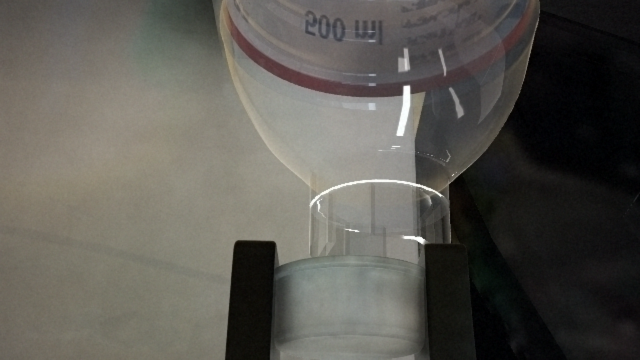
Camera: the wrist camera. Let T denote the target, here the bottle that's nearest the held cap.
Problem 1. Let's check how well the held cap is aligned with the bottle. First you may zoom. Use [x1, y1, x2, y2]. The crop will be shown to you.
[150, 10, 500, 360]
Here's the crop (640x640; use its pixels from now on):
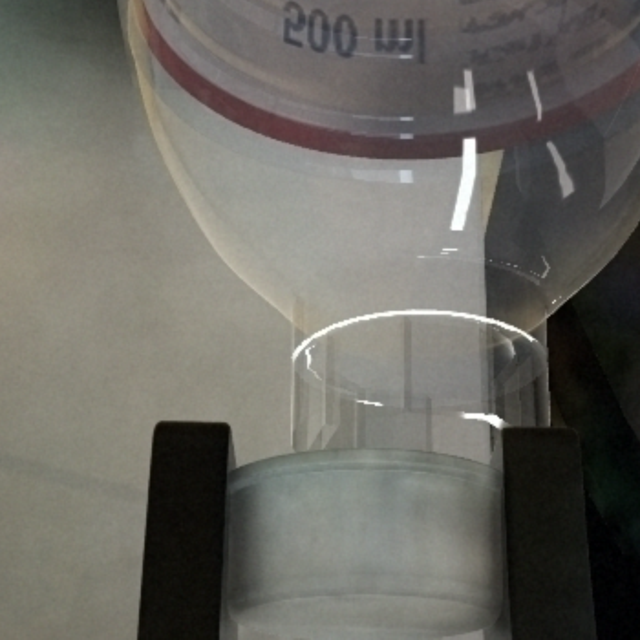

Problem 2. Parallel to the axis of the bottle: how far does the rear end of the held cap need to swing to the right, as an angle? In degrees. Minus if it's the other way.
-1

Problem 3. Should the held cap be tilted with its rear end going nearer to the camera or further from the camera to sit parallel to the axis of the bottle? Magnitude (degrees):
nearer, 1 deg

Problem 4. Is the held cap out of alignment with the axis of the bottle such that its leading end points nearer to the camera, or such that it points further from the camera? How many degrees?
nearer, 1 deg

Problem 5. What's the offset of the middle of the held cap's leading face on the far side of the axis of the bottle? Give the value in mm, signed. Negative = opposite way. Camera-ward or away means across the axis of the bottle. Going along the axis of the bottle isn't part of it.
+2

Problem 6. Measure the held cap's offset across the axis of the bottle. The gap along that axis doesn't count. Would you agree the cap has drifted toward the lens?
No

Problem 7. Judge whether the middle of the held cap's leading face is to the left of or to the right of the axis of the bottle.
left

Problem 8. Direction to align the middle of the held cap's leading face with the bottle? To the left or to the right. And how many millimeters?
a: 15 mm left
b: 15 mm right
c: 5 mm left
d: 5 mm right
d
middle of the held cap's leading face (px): (364, 491)
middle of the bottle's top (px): (419, 446)
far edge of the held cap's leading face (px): (367, 528)
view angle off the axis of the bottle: 71 deg
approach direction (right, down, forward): [0.02, -0.91, 0.41]
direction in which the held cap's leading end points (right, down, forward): [0.01, -0.92, 0.40]
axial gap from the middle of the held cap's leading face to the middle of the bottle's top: 4 mm
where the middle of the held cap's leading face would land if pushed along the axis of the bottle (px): (364, 452)
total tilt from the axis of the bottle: 1 deg
